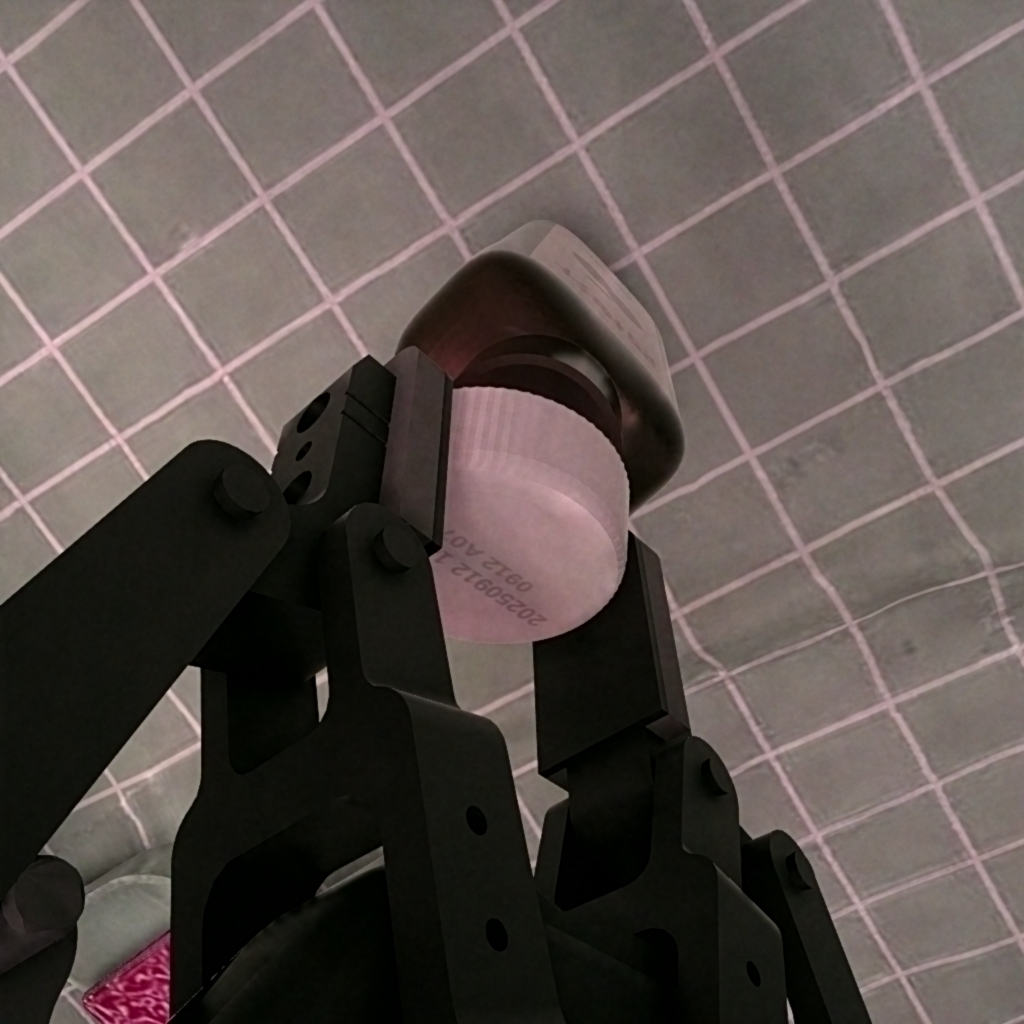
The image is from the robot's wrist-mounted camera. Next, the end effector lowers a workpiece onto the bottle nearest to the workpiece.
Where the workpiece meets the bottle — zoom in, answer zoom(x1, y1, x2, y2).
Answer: zoom(240, 190, 730, 680)
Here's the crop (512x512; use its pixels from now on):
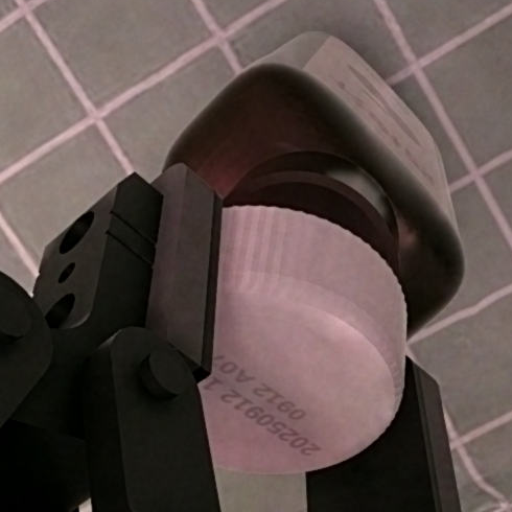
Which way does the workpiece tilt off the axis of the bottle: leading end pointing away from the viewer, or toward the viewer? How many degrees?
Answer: toward, 26.4 deg
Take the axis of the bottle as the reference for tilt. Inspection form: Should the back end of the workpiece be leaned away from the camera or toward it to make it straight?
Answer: The back end should be leaned 26.4° toward the camera.
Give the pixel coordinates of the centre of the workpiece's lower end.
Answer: (265, 312)
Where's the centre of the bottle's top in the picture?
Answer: (296, 273)
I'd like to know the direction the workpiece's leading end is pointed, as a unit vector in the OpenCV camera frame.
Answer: [0.09, -0.73, 0.68]
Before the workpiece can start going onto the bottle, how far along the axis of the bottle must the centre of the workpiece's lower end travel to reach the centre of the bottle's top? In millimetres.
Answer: 21 mm
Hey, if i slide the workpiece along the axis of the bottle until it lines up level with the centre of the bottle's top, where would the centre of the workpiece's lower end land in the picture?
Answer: (280, 273)
